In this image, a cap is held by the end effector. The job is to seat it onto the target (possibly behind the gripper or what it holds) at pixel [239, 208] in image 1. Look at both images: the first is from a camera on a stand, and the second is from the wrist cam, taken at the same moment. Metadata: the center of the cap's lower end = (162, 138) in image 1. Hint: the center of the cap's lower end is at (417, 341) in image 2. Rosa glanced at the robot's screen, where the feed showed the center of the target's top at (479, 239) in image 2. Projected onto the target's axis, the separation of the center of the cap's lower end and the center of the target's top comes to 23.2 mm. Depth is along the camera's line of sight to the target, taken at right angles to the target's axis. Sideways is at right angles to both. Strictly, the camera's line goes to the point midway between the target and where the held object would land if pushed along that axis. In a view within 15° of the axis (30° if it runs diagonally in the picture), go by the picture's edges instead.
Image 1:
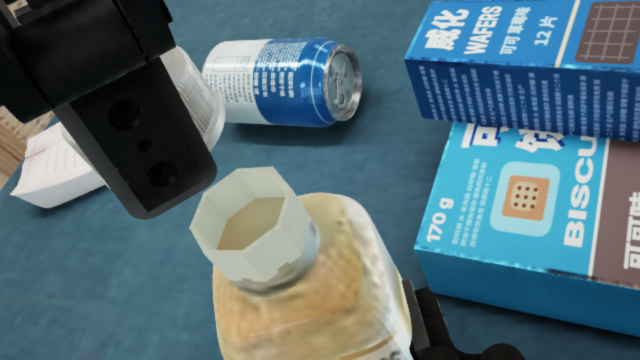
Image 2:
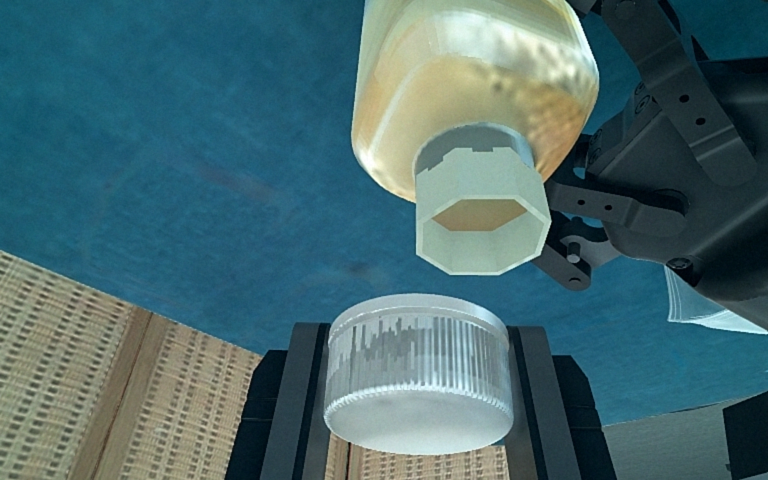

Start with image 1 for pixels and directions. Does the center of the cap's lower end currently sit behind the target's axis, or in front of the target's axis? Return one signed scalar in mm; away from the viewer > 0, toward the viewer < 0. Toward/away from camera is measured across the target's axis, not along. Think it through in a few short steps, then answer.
Image 1: leading end at (162, 138), target at (239, 208)
Image 2: leading end at (417, 341), target at (479, 239)
Let g be the gap along the axis, d the offset away from image 1's camera, and s the offset to the right in image 1
s ≈ -3.9 mm
In image 1 it looks 26.7 mm out along the axis: 0.73 g + 0.69 d + 0.01 s = 26.7
In image 2 it looks -14.7 mm across the axis (right is positive): -0.99 d + 0.1 s = -14.7
Solving: g = 23.0 mm, d = 14.5 mm
=> +14.5
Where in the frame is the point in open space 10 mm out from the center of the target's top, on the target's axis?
(222, 186)
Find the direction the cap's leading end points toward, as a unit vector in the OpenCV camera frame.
[0.35, 0.61, 0.71]
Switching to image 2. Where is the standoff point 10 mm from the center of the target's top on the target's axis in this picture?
(483, 275)
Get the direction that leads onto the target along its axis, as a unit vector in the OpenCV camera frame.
[0.04, -0.79, 0.62]
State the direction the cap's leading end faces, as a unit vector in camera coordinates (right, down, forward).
[0.04, -0.78, 0.63]
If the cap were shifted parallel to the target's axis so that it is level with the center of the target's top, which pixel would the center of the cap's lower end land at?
(417, 251)
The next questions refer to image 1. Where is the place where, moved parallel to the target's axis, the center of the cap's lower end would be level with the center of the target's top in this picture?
(207, 191)
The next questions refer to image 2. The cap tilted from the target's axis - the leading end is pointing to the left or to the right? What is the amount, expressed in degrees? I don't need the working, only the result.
0 degrees
